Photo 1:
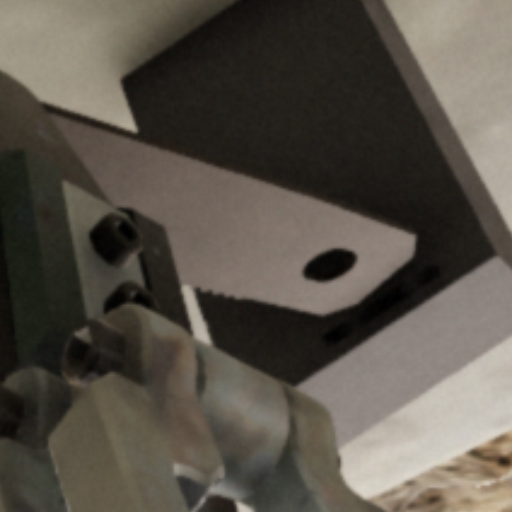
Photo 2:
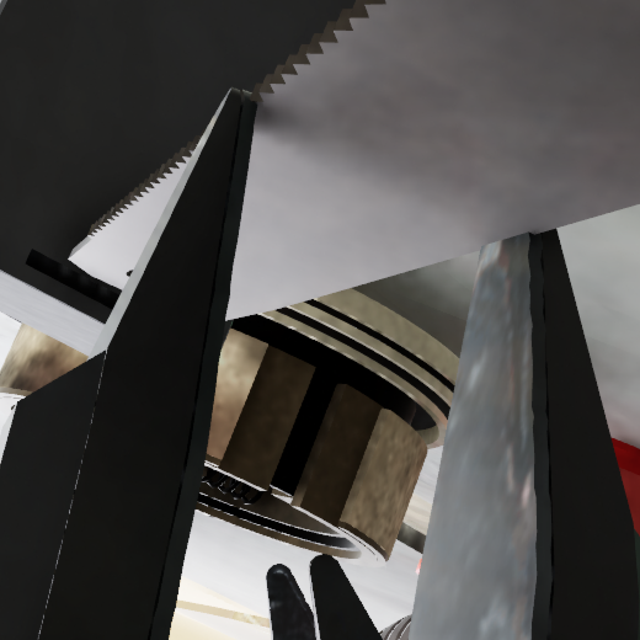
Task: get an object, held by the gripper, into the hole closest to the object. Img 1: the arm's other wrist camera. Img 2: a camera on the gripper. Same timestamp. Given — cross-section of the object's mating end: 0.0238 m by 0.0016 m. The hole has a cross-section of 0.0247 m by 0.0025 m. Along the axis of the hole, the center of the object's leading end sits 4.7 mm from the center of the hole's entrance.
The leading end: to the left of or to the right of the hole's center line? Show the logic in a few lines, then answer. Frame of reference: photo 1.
Leading end at (382, 276), hole at (381, 305)
Gap along the axis ≈ 4.7 mm
Pushed straight in, it lands at (393, 284)
Its miss has a component of 13.4 px right
Scale that way ≈ 5.2 px/mm
Offset = 13.4 / 5.2 = 2.6 mm
Final answer: right
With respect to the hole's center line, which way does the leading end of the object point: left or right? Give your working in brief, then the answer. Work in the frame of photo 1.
Leading end at (382, 276)
50 mm back along its center line: (207, 227)
If it were straight, that would be at (254, 171)
The difference has a component of 51.9 px left
At about 5.79 px/mm, that's 51.9 / 5.79 = 9.0 mm
Its tail end leans asin(9.0 / 50) = 10° that way, so its leading end points right
Final answer: right
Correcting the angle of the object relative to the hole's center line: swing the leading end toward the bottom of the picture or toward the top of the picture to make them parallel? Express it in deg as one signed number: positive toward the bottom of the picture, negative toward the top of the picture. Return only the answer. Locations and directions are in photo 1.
8
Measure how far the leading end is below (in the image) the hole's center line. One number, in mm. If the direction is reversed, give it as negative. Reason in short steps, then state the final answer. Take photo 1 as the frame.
Leading end at (382, 276), hole at (381, 305)
Gap along the axis ≈ 4.7 mm
Pushed straight in, it lands at (393, 284)
Its miss has a component of 18.3 px toward the top of the picture
Scale that way ≈ 5.75 px/mm
Offset = 18.3 / 5.75 = 3.2 mm
Final answer: -3.2
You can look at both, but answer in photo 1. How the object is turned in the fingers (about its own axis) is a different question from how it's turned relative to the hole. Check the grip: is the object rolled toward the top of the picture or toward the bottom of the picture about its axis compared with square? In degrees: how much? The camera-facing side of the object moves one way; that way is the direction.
down, 7 deg
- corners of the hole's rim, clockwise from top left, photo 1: (321, 336), (435, 261), (441, 274), (327, 349)
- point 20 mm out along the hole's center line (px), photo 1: (334, 268)
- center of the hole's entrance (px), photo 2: (98, 292)
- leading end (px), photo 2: (135, 290)
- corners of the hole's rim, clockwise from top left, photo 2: (31, 248), (168, 320), (162, 335), (24, 263)
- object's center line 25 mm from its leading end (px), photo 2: (169, 272)
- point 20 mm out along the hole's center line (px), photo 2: (151, 286)
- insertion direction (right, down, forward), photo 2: [-0.43, 0.10, 0.89]
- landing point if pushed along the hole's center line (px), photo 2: (123, 291)
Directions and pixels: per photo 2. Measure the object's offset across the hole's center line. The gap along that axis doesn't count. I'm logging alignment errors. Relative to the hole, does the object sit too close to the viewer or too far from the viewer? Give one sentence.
It sits too far from the viewer.
